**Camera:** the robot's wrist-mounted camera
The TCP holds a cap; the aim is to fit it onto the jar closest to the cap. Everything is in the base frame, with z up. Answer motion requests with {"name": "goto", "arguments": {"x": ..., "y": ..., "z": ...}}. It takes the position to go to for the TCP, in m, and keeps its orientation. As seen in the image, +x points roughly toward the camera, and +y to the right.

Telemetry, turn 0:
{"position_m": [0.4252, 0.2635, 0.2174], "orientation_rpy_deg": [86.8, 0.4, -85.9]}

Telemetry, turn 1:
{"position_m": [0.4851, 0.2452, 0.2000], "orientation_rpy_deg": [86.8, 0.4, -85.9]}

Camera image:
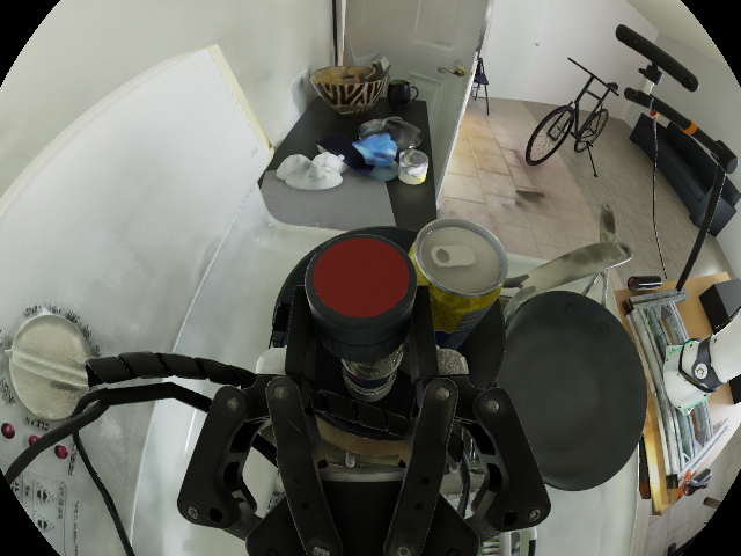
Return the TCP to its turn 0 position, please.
{"name": "goto", "arguments": {"x": 0.4252, "y": 0.2635, "z": 0.2174}}
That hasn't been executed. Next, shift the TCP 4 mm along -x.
{"name": "goto", "arguments": {"x": 0.4811, "y": 0.2452, "z": 0.2000}}
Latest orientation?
[86.8, 0.4, -85.9]
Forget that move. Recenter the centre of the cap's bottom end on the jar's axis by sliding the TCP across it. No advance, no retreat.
{"name": "goto", "arguments": {"x": 0.4800, "y": 0.2503, "z": 0.2000}}
